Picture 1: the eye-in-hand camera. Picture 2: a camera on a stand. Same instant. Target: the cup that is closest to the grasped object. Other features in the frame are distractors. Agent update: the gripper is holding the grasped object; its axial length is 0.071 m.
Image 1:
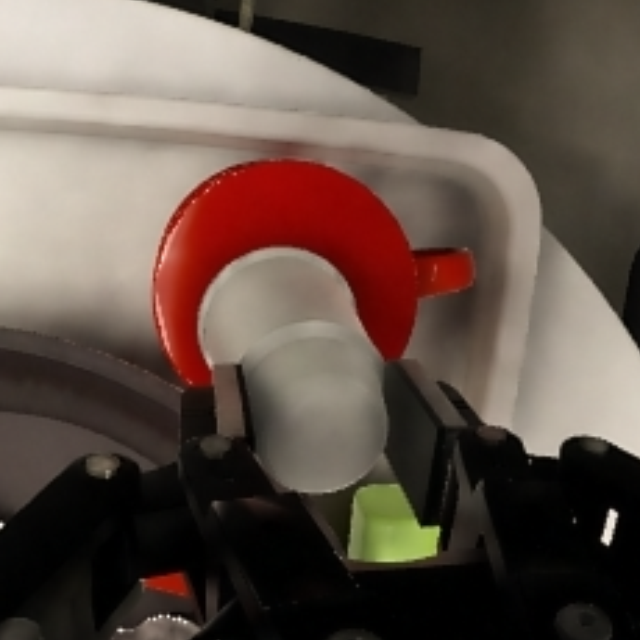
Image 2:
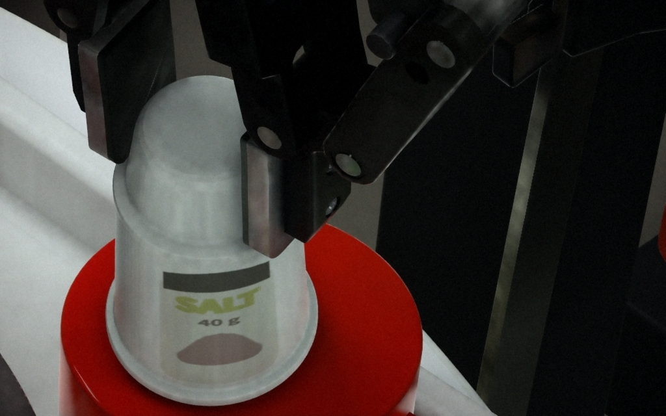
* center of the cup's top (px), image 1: (287, 295)
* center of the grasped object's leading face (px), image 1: (277, 324)
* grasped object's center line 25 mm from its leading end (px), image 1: (291, 357)
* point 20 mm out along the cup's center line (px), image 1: (292, 303)
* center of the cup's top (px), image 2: (242, 324)
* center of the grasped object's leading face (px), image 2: (212, 316)
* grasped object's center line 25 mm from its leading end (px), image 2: (209, 252)
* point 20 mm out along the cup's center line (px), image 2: (247, 259)
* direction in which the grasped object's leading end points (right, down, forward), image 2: [-0.02, 0.57, 0.82]
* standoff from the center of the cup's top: 6.5 mm
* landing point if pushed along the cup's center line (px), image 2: (210, 336)
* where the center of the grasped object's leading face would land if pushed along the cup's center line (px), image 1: (276, 321)
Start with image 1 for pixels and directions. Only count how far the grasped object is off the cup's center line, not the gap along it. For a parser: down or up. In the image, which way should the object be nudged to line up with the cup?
up
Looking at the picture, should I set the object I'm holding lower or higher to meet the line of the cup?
higher
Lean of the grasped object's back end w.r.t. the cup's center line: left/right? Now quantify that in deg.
5 deg right
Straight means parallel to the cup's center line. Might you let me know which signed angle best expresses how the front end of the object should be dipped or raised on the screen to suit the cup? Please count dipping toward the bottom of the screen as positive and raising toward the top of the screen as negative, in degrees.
+12°
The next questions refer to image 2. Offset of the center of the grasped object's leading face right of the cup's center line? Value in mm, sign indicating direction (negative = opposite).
-6.9
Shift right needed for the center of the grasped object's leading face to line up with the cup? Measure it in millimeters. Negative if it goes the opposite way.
6.9
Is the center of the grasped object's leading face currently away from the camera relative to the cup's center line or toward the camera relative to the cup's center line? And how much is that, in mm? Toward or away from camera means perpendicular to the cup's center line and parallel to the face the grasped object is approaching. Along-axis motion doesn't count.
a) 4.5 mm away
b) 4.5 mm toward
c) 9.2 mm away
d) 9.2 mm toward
b
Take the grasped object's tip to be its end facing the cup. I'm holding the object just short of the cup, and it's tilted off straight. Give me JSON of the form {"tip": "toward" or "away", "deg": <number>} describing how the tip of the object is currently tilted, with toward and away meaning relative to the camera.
{"tip": "away", "deg": 13}
